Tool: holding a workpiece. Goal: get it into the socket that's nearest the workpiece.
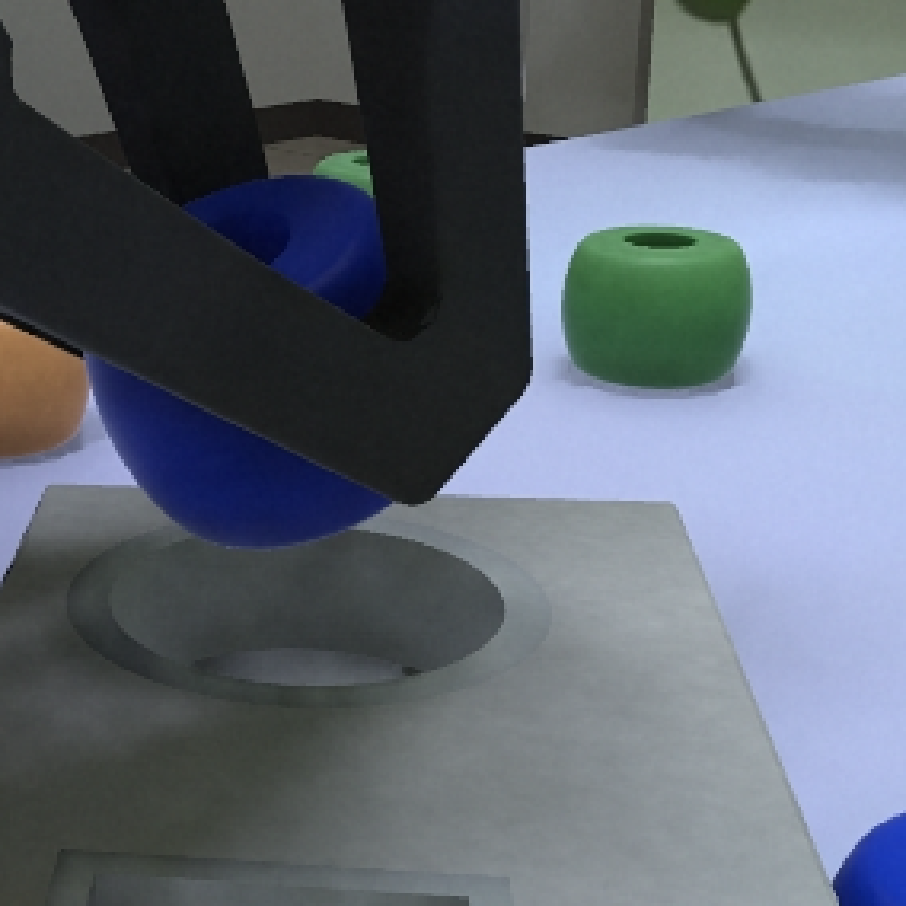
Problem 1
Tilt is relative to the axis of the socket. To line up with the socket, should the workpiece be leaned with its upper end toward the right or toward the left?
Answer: Its upper end should be leaned toward the right.
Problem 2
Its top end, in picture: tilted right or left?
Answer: left
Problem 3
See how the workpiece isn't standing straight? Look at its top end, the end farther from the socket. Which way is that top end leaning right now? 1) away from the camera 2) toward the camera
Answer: 2
